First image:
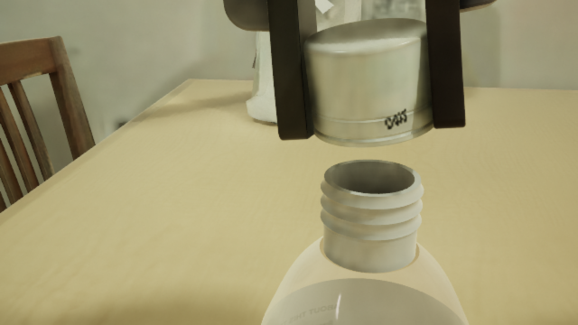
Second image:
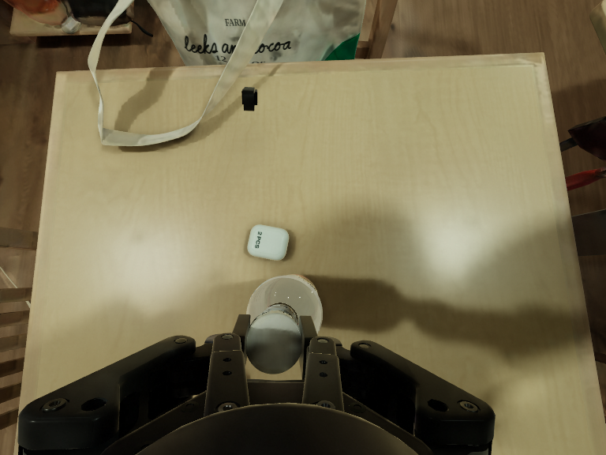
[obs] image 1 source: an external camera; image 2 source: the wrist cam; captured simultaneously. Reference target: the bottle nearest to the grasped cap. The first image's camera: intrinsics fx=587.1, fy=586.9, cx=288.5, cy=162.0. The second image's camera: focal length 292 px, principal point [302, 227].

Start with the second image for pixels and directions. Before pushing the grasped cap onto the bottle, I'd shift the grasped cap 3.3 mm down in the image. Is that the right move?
No. That move goes the wrong way. Swing the grasped cap's back end 8° left and 5° down in the image, pivoting on its leading end. Move the grasped cap 3.3 mm up in the image. Then guide it straight on.
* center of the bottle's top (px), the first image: [372, 176]
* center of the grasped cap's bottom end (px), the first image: [374, 122]
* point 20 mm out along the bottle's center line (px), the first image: [375, 102]
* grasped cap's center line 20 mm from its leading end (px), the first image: [367, 46]
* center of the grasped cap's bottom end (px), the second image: [273, 337]
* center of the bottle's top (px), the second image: [276, 327]
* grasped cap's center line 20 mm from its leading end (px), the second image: [274, 342]
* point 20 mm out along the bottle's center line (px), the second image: [272, 333]
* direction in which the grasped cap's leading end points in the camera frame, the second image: [-0.11, 0.23, 0.97]
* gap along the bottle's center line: 13.7 mm
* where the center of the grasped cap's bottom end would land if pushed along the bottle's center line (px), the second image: [276, 332]
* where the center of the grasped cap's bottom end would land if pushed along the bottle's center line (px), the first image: [372, 171]
